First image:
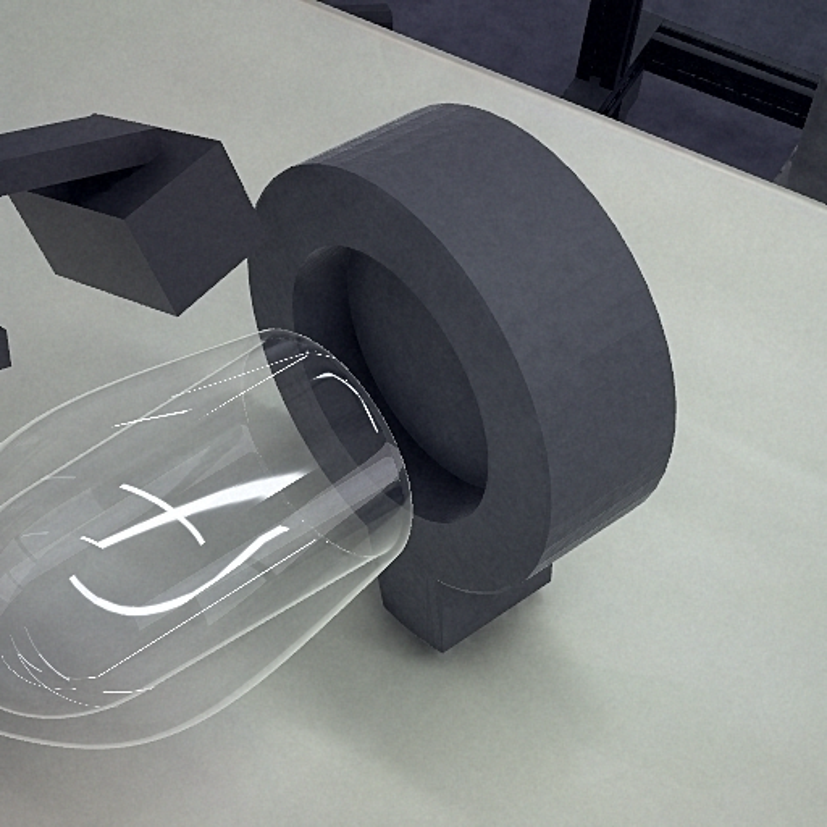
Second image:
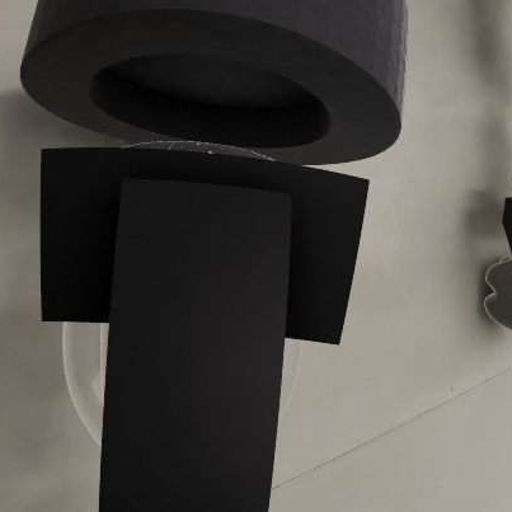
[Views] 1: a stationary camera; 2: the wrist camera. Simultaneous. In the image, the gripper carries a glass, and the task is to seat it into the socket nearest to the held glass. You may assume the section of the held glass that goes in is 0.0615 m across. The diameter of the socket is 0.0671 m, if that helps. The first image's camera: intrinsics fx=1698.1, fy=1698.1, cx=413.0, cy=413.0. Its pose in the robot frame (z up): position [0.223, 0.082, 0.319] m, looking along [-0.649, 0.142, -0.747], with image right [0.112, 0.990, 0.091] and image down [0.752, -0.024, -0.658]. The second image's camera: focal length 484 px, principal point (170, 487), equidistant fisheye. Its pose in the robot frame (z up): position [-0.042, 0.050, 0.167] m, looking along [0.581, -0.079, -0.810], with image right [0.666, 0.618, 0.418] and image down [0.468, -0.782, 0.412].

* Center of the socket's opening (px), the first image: (385, 387)
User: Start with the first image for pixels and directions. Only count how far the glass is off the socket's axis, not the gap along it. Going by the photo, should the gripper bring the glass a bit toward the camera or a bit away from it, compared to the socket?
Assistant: A bit toward the camera, 3.8 mm.
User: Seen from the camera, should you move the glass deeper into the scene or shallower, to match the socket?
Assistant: Shallower
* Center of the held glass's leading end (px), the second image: (195, 171)
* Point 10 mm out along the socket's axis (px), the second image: (203, 139)
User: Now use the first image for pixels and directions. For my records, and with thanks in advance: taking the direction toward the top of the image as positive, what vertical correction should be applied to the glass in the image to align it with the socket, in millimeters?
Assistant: +4.8 mm
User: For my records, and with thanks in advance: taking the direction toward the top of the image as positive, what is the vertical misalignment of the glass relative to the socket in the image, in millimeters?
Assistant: -4.8 mm
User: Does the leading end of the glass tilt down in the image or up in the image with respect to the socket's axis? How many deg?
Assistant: 1.3° up
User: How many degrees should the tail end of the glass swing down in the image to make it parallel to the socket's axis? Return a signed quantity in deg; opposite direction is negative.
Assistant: -1.3
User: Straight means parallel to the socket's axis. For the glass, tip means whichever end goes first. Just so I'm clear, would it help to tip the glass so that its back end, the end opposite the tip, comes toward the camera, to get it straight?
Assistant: No
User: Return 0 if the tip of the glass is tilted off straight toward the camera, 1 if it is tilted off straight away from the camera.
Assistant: 1
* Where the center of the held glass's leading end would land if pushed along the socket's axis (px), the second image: (205, 115)
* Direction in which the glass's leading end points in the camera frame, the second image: [0.07, -0.93, -0.37]
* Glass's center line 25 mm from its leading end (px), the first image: (233, 501)
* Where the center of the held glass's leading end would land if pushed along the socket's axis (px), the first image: (389, 410)
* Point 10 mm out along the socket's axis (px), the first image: (349, 407)
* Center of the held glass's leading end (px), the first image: (323, 447)
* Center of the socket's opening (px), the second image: (208, 108)
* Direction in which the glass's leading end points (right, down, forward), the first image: [0.72, -0.44, 0.54]
